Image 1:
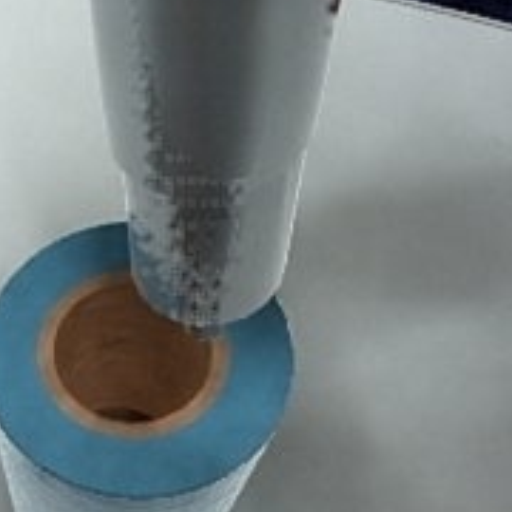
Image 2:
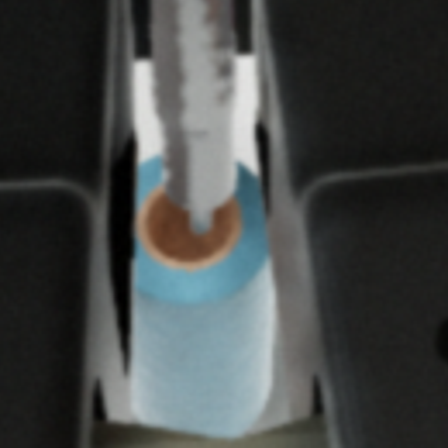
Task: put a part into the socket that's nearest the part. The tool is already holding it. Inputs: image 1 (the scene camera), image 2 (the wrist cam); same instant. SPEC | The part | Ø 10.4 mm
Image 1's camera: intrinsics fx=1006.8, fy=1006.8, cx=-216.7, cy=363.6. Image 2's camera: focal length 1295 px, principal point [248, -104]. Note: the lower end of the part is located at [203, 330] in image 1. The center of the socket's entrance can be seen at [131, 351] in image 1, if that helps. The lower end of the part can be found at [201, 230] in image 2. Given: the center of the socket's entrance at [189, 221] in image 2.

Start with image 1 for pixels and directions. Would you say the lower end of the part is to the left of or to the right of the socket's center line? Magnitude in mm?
4.9 mm right
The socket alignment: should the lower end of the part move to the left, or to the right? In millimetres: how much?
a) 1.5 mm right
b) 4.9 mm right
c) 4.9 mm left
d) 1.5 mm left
c
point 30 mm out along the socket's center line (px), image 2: [182, 95]
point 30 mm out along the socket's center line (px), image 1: [155, 147]
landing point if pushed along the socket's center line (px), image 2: [202, 251]
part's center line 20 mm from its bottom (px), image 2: [196, 133]
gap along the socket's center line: 5.7 mm
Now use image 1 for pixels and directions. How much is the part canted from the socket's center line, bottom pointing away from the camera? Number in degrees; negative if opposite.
-1
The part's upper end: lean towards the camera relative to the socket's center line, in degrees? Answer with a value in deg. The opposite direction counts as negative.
-1
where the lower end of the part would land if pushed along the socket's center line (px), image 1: [195, 358]
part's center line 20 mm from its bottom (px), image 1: [207, 182]
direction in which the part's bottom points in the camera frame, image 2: [0.00, 0.76, 0.65]
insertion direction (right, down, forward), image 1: [0.26, 0.36, 0.90]
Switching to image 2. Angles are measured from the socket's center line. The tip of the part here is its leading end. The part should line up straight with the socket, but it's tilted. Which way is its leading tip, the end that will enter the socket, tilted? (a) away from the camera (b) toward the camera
b
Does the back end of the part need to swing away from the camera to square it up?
No
